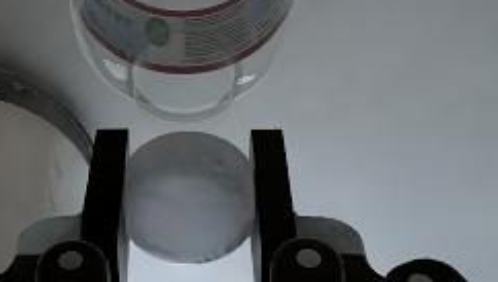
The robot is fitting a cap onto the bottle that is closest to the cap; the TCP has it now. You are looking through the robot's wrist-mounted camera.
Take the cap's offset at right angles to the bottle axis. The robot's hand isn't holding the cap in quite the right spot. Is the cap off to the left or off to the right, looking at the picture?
It's off to the right.

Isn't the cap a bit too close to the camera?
No

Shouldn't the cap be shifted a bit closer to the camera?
Yes

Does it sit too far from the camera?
Yes.
